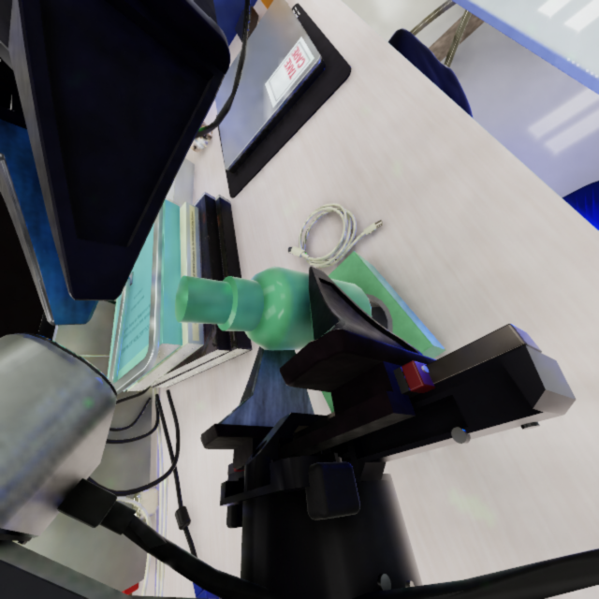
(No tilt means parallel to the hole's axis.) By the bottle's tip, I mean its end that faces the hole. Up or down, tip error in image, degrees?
Up 9°

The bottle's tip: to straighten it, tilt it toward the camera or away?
Away, by 9°.

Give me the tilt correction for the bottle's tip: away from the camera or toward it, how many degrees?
Away from the camera, 9°

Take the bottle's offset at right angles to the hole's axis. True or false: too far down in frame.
False

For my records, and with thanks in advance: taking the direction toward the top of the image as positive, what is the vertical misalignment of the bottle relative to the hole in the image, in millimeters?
+5.3 mm

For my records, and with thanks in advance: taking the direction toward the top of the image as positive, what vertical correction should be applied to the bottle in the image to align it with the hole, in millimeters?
-5.3 mm
